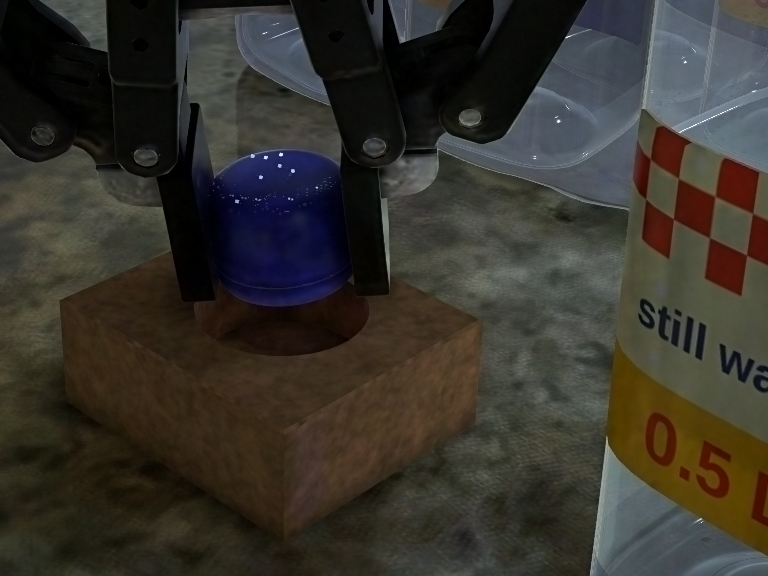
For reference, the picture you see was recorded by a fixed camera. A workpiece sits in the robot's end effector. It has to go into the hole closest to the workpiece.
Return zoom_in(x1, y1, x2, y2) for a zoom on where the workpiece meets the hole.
zoom_in(130, 60, 480, 410)
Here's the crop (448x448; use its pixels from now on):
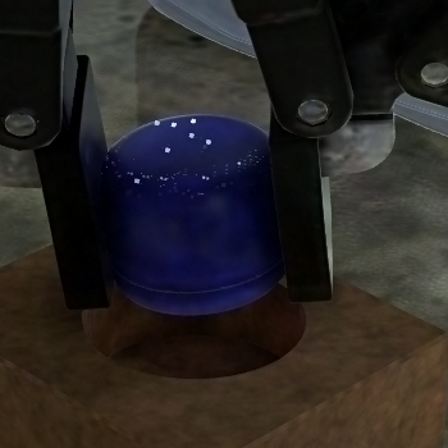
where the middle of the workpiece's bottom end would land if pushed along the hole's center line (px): (202, 297)
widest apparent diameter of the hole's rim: 225 px
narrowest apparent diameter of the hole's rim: 116 px
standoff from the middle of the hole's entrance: 0.48 cm

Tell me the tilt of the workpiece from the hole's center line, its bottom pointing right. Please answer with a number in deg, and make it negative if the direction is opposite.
5.5

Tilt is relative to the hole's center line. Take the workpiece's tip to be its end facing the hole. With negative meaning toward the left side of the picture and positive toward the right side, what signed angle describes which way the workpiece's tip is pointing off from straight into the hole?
+5.5°

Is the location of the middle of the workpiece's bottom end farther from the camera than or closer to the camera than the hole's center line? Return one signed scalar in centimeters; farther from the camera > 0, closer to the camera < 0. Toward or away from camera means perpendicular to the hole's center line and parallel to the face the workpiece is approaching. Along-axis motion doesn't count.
0.66

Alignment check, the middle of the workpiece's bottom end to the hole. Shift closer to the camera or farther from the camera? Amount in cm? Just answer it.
0.66 cm closer
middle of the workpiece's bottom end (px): (202, 272)
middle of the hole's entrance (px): (194, 318)
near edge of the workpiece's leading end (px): (202, 318)
